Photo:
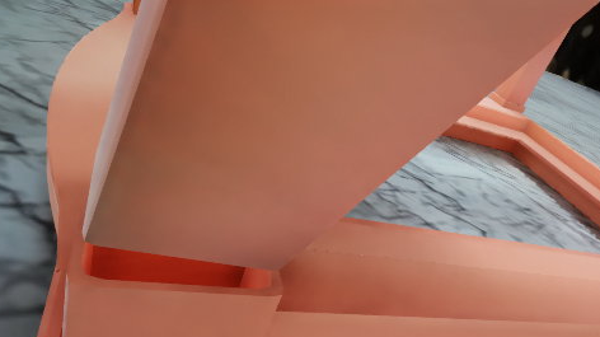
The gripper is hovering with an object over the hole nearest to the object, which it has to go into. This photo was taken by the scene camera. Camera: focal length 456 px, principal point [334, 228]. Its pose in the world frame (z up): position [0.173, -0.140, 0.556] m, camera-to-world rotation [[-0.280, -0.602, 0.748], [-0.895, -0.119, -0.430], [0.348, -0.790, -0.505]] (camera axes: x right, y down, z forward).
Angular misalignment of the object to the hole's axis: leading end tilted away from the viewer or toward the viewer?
Away
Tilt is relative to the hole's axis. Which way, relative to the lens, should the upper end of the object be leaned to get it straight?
Away from the lens
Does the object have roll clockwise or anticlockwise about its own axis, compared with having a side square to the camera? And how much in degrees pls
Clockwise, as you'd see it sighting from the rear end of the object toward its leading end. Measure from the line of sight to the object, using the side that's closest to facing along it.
Anticlockwise, 25.9 degrees
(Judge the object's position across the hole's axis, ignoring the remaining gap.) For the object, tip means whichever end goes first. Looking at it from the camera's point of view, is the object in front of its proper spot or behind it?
front
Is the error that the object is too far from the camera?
No
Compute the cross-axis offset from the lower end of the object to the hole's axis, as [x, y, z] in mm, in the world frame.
[3.3, -0.3, 0.0]
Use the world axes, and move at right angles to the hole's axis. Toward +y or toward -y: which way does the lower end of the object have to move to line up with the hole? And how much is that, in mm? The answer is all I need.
-y, 0.3 mm
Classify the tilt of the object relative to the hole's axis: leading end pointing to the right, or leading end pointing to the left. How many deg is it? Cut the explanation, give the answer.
Left, 11.1 degrees
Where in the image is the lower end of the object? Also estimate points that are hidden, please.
[194, 212]
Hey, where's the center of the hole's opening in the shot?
[183, 251]
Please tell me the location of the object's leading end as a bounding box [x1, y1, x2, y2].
[80, 145, 282, 272]
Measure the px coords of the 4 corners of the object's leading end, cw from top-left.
[97, 145], [277, 189], [282, 272], [80, 243]
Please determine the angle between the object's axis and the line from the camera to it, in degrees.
34.3 degrees
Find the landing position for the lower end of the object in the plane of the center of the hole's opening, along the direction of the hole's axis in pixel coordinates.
[182, 262]
